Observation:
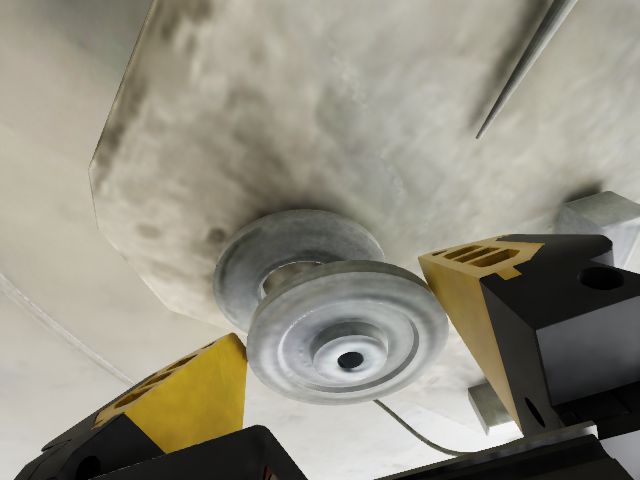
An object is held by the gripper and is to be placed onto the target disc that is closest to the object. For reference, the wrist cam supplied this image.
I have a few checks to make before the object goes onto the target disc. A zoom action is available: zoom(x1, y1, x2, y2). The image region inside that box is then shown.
zoom(130, 100, 510, 480)
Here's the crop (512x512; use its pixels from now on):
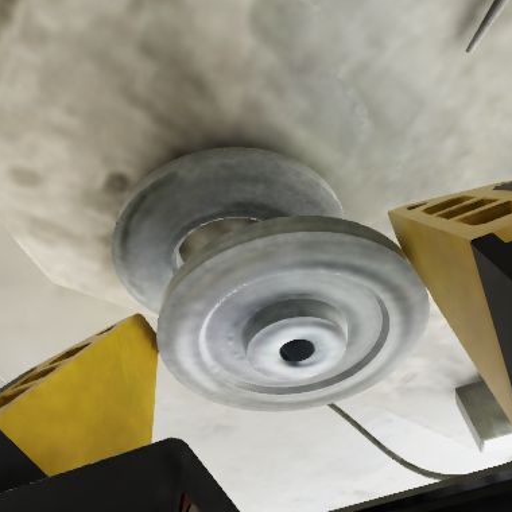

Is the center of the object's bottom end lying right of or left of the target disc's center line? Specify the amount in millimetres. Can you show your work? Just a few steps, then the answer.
Leading end at (291, 320), target disc at (234, 264)
Gap along the axis ≈ 24.9 mm
Pushed straight on, it lands at (281, 270)
Its miss has a component of 45.9 px right
Scale that way ≈ 2.36 px/mm
Offset = 45.9 / 2.36 = 19.4 mm
Answer: right, 19.4 mm

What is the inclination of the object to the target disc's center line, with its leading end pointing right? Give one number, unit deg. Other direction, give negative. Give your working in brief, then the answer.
Leading end at (291, 320)
10 mm back along its center line: (295, 343)
If it were straight, that would be at (296, 344)
The difference has a component of 0.4 px left
At about 2.81 px/mm, that's 0.4 / 2.81 = 0.1 mm
Its tail end leans asin(0.1 / 10) = 1° that way, so its leading end points right
Answer: +1

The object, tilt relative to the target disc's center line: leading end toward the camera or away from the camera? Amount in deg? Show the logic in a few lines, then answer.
Leading end at (291, 320)
10 mm back along its center line: (295, 343)
If it were straight, that would be at (296, 344)
The difference has a component of 1.1 px toward the camera
At about 1.58 px/mm, that's 1.1 / 1.58 = 0.7 mm
Its tail end leans asin(0.7 / 10) = 4° that way, so its leading end points away from the camera
Answer: away, 4°

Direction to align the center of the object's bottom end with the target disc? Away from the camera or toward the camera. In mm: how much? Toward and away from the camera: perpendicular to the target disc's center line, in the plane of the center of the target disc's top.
toward, 7.3 mm

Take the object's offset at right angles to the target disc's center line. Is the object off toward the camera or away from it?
away

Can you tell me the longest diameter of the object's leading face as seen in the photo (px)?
262 px

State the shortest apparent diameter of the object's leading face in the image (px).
175 px

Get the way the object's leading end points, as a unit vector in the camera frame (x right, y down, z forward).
[-0.07, -0.53, 0.85]

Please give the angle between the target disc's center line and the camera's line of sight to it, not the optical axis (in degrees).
47°
